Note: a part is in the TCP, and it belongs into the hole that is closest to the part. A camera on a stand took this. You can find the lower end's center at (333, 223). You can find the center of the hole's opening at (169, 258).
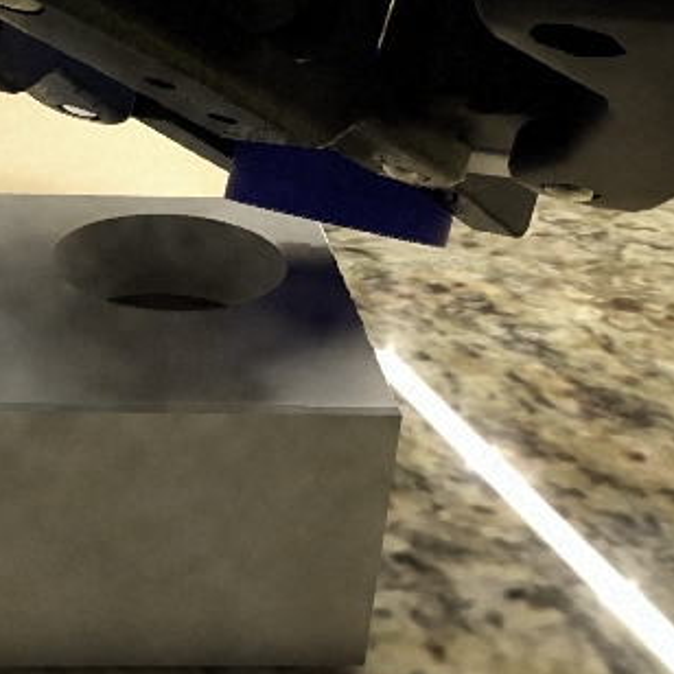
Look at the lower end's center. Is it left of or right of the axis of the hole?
right
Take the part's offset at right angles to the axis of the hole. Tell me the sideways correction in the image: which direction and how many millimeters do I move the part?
Left, 21.7 mm
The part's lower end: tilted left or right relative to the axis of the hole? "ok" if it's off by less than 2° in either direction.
left
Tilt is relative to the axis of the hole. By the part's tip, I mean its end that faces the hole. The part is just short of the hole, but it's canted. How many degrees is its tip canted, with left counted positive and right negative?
+9°
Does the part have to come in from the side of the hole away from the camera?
No
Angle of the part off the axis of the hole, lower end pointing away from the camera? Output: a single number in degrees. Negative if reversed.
-22
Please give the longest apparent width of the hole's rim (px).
235 px
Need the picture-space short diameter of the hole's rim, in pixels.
96 px
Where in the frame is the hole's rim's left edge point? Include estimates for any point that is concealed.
(53, 249)
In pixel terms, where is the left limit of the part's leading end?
(223, 198)
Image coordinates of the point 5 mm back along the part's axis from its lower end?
(342, 186)
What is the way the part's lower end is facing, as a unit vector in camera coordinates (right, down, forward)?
[-0.22, 0.97, 0.11]
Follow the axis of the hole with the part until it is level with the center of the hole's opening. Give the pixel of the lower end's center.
(326, 280)
